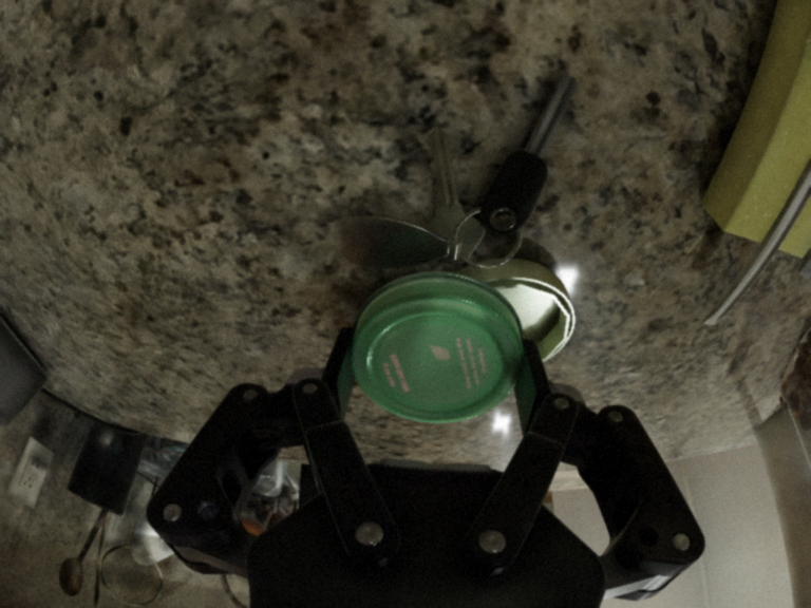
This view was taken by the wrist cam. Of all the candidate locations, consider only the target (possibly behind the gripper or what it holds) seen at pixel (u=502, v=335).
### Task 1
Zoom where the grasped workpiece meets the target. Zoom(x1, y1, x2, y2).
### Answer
zoom(340, 160, 740, 560)
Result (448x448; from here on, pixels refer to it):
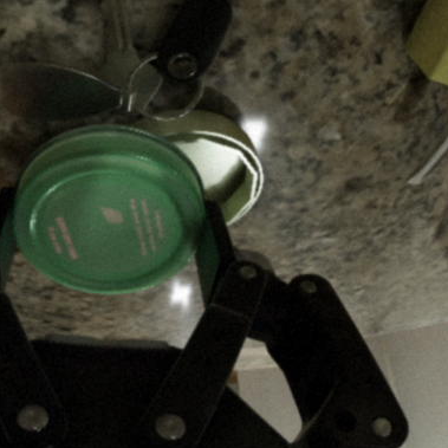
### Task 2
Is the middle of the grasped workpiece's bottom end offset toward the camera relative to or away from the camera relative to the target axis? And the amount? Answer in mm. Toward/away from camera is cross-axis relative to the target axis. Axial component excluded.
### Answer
Toward, 7 mm
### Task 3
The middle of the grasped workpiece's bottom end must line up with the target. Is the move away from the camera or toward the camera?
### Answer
Away
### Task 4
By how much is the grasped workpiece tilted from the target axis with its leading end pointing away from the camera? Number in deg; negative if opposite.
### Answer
12
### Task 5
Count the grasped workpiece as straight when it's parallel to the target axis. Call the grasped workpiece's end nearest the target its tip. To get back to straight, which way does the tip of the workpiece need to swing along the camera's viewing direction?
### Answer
Toward the camera
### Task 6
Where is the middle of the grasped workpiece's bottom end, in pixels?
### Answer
(108, 208)
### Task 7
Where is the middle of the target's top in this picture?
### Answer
(181, 196)
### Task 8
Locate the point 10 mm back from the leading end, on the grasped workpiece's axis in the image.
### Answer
(108, 226)
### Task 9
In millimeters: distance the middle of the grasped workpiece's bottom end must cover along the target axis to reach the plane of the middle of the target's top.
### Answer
8 mm
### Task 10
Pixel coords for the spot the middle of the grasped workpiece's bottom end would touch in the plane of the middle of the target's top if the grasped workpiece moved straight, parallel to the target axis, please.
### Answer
(108, 190)
